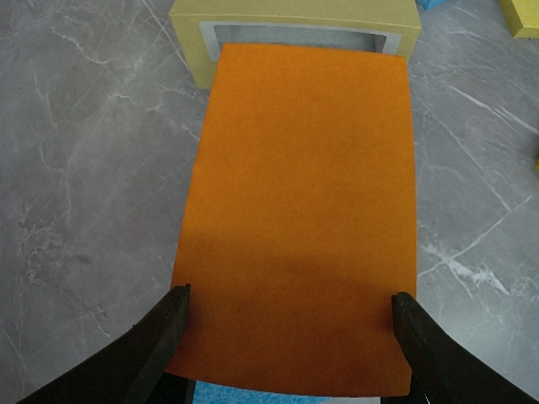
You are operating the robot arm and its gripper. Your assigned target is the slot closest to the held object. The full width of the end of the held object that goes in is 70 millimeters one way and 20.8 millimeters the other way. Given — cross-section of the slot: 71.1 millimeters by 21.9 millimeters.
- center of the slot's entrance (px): (299, 46)
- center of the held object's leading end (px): (314, 61)
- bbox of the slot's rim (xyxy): [212, 24, 387, 68]
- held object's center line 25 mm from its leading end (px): (309, 116)
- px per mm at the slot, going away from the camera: 1.6
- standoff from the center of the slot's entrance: 10 mm
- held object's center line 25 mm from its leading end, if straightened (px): (310, 115)
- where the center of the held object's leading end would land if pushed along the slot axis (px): (315, 43)
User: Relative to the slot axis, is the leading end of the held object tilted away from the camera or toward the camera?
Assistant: toward
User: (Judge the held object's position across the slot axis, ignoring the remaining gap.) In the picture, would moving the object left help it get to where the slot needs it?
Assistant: Yes
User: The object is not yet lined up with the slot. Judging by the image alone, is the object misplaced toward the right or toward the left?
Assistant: Toward the right
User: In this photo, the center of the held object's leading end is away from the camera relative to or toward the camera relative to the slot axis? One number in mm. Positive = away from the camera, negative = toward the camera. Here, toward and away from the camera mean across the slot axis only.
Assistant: -2
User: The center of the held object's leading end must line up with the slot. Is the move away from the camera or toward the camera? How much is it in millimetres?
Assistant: 2 mm away
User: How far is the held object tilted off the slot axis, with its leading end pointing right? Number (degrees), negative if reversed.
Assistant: 1
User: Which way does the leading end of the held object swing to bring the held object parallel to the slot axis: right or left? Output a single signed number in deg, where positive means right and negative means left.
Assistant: -1
